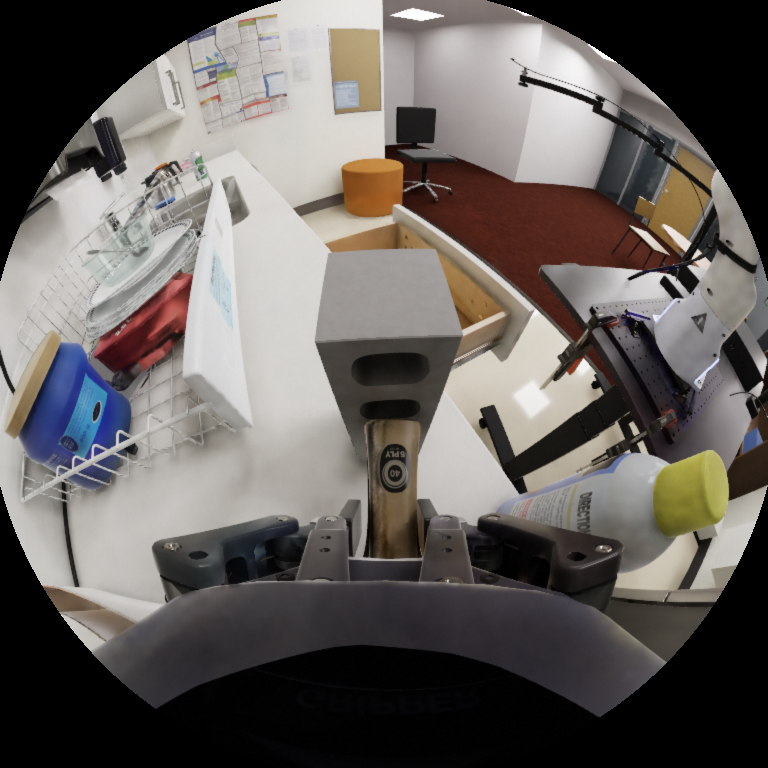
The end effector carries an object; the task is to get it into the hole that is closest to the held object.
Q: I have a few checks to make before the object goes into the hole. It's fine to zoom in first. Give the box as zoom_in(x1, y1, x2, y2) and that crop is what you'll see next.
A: zoom_in(270, 330, 530, 590)
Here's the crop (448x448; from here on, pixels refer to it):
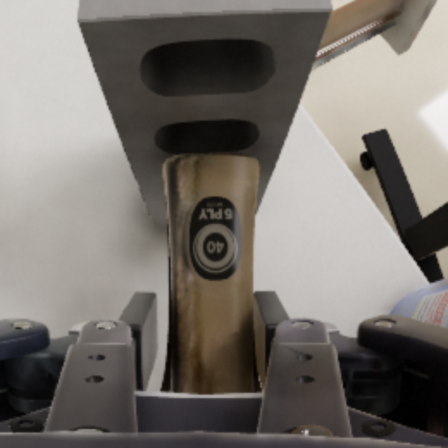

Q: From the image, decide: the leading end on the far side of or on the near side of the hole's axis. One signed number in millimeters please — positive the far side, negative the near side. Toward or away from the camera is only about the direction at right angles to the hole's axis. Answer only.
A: +11

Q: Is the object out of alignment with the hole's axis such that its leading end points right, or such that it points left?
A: Right

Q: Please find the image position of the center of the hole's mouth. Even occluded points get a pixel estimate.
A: (206, 138)

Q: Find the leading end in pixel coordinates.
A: (211, 164)

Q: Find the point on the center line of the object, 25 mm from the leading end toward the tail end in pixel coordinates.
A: (210, 236)

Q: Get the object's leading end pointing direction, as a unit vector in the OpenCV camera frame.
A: [0.02, -0.87, 0.50]

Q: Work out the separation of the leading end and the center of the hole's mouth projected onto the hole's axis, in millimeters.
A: 5

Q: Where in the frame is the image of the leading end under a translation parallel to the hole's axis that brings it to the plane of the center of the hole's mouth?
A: (210, 151)

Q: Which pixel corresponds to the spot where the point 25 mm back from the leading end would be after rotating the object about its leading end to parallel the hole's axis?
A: (216, 235)

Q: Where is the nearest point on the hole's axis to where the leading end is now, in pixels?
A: (207, 152)
